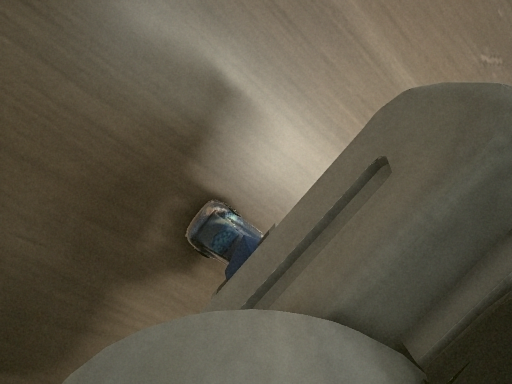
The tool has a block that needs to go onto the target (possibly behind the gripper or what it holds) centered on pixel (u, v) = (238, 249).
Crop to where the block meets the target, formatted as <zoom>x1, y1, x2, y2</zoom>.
<zoom>190, 210, 290, 310</zoom>
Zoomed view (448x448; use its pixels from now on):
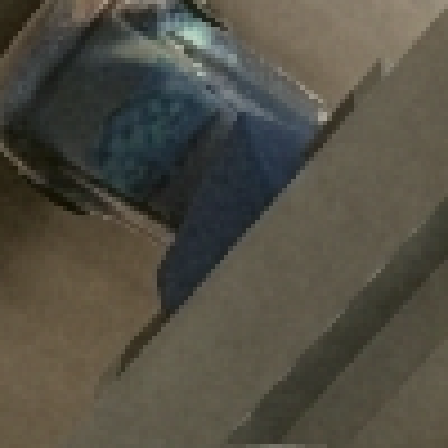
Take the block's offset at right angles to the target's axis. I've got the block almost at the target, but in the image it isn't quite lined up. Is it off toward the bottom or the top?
bottom
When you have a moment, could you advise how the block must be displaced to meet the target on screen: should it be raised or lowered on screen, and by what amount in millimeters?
Raised, 1.7 mm
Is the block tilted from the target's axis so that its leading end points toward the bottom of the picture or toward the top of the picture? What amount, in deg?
5° up
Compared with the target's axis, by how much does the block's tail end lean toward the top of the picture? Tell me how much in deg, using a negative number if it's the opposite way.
-5
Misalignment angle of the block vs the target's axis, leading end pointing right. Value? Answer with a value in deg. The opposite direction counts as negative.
7
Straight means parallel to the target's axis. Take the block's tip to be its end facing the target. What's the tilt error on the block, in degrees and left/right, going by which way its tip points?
7° right
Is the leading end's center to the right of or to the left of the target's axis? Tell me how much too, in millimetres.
5.2 mm right
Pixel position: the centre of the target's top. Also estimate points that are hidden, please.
(219, 177)
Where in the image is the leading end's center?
(284, 223)
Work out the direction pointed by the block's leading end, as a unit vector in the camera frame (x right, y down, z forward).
[-0.19, -0.33, 0.92]
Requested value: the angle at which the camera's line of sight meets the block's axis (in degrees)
33
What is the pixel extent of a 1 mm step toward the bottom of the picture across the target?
7.0
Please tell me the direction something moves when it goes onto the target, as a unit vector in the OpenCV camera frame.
[-0.31, -0.24, 0.92]
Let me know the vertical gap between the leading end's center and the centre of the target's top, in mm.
12.1
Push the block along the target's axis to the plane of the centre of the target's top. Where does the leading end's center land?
(257, 184)
